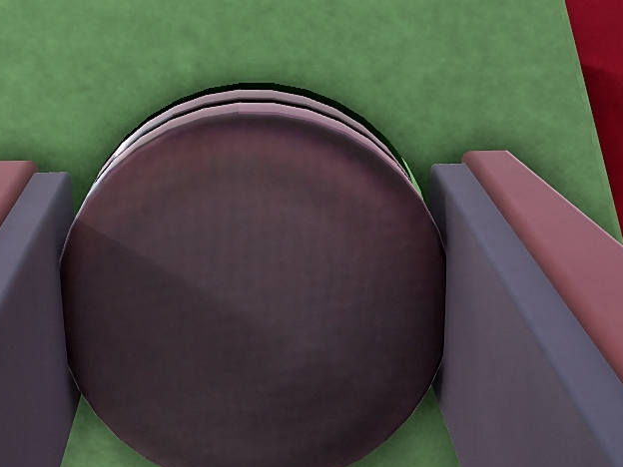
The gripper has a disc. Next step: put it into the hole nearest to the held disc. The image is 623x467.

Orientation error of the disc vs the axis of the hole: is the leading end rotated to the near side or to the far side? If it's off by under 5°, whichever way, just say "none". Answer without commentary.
none
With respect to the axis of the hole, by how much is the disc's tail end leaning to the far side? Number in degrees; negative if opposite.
-1
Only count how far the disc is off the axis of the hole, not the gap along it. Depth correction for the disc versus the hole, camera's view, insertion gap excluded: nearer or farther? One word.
farther
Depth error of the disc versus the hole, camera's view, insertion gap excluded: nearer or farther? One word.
nearer
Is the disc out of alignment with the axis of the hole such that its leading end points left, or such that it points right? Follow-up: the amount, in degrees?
right, 1°
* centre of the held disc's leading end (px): (253,269)
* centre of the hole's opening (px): (256,263)
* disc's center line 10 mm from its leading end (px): (255,302)
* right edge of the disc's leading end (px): (431,256)
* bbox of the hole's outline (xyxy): [76, 83, 431, 425]
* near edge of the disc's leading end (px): (239,88)
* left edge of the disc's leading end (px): (75,283)
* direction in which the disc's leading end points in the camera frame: [-0.04, -0.37, 0.93]
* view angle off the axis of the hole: 17°
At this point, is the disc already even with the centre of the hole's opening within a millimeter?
no
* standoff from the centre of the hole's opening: 8.3 mm
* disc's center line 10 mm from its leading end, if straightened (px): (256,304)
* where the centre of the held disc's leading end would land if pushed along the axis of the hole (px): (251,245)
